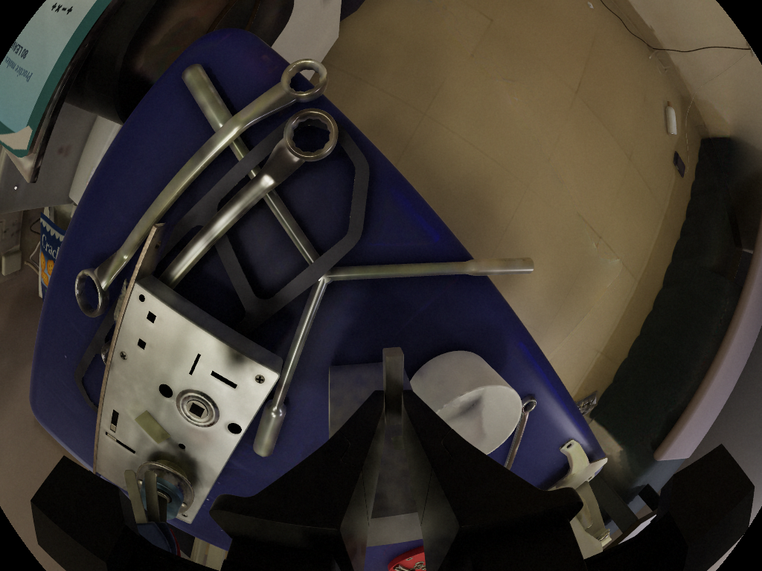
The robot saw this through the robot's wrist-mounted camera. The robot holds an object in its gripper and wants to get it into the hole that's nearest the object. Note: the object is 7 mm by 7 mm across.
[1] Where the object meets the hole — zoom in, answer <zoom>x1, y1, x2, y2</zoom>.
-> <zoom>340, 350, 480, 490</zoom>
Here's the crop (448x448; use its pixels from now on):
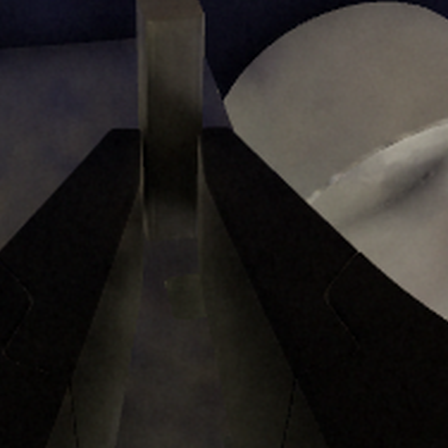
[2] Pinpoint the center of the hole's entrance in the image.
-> [199, 294]
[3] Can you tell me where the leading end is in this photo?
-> [169, 224]
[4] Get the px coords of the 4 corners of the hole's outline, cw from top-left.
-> [163, 277], [223, 269], [237, 312], [174, 321]
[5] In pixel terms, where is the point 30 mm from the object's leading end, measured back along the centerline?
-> [170, 25]
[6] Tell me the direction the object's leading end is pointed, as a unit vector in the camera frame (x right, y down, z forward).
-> [0.02, 0.97, 0.23]
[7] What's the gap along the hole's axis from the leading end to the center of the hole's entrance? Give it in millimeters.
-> 13.8 mm
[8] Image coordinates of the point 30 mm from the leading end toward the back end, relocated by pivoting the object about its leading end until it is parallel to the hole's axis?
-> [170, 34]
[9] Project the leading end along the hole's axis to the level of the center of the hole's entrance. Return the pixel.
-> [168, 294]
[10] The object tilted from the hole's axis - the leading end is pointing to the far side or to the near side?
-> near side
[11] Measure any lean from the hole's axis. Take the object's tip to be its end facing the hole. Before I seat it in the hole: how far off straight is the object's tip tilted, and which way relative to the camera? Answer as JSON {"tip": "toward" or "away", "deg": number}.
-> {"tip": "toward", "deg": 4}
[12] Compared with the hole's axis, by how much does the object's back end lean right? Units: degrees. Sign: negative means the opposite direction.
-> 0
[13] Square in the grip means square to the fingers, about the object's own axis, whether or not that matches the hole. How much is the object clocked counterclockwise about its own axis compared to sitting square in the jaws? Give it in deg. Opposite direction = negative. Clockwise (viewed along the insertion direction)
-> 9
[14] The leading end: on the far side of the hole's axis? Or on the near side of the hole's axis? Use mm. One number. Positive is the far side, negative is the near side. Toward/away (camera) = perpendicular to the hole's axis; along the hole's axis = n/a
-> 0.1
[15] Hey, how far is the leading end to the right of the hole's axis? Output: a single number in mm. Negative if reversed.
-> -4.3
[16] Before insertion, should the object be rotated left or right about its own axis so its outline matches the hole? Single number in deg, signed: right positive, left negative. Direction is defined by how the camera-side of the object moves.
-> 0
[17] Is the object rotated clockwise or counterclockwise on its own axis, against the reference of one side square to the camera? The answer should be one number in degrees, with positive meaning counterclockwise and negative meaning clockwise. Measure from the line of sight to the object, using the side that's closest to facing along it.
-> 10
